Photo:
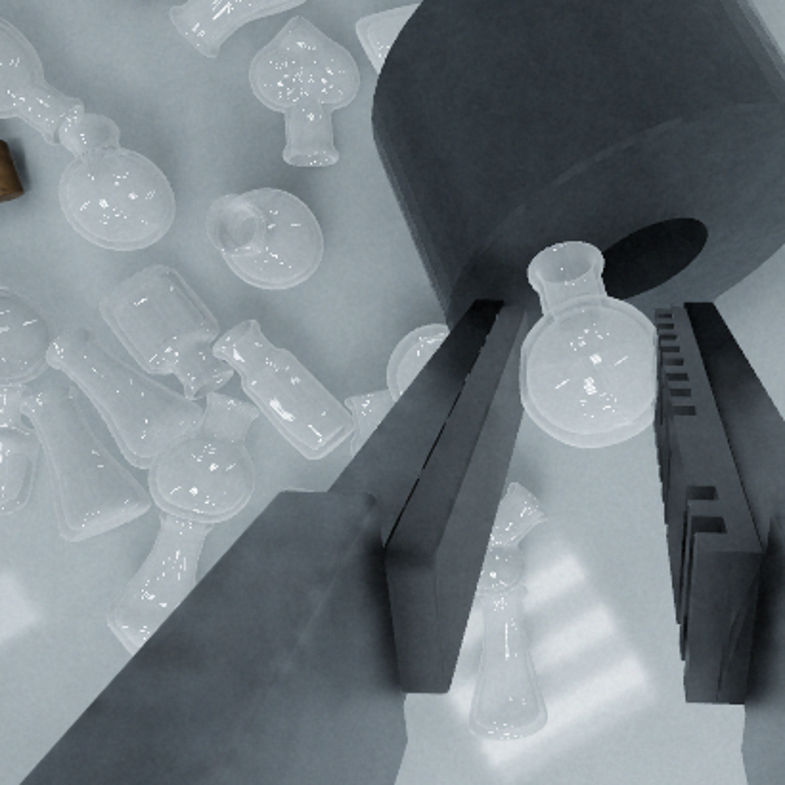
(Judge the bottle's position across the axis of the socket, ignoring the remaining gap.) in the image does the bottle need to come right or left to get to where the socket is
right

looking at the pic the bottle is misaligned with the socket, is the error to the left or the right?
to the left

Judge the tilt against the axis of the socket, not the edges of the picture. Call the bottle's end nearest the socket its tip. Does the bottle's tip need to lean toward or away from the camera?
It needs to lean toward the camera.

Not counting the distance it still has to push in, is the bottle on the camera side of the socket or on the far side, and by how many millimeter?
On the camera side, 13 mm.

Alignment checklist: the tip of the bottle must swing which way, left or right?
left

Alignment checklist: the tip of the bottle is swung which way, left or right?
right

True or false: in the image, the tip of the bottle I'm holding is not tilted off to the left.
True
